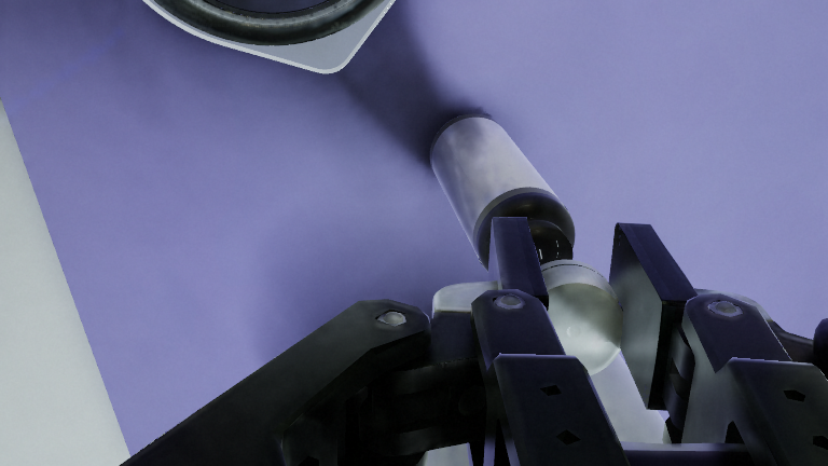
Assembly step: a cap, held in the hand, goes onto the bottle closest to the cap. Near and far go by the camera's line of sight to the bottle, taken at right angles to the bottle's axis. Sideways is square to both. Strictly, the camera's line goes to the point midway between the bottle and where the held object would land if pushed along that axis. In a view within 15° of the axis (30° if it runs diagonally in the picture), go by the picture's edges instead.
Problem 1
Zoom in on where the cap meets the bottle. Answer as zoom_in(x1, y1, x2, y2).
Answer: zoom_in(470, 210, 660, 400)
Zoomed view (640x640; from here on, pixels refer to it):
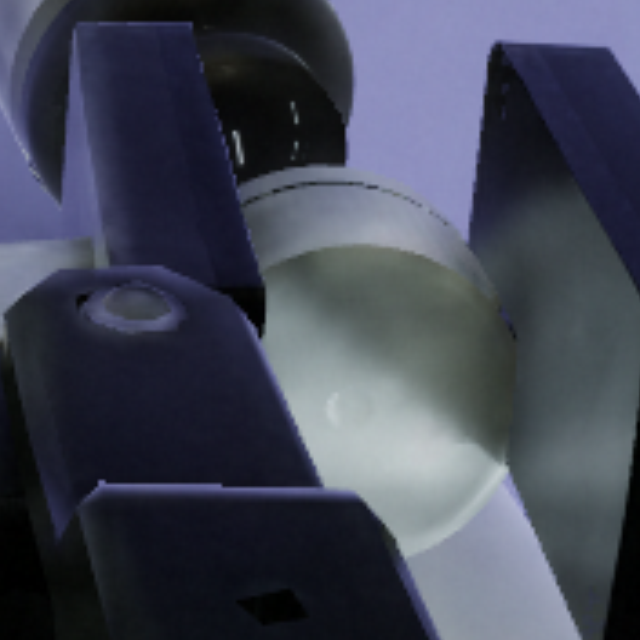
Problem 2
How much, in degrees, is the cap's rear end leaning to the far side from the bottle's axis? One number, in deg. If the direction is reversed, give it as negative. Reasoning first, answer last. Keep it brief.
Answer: Leading end at (314,325)
10 mm back along its center line: (341,387)
If it were straight, that would be at (370,414)
The difference has a component of 33.9 px to the near side
At about 12.94 px/mm, that's 33.9 / 12.94 = 2.6 mm
Its rear end leans asin(2.6 / 10) = 15° that way, so its leading end points to the far side
Answer: -15
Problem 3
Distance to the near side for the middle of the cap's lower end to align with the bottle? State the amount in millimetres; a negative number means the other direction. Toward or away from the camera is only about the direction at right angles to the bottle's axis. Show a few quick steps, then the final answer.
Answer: Leading end at (314,325), bottle at (234,170)
Gap along the axis ≈ 14.7 mm
Pushed straight on, it lands at (241,208)
Its miss has a component of 36.5 px to the far side
Scale that way ≈ 12.09 px/mm
Offset = 36.5 / 12.09 = 3.0 mm
Answer: 3.0
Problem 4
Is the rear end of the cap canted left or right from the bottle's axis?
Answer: Left
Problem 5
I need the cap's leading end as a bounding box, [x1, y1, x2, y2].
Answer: [144, 164, 484, 480]
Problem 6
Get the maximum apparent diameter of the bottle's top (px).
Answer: 240
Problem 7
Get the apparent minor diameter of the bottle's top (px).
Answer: 194
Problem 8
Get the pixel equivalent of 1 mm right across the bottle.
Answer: 14.9
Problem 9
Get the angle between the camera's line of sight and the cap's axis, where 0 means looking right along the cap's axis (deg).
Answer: 24
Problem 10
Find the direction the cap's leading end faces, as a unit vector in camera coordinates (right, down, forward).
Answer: [0.01, -0.29, 0.96]
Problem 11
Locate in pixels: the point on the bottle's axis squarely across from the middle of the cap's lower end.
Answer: (307,284)
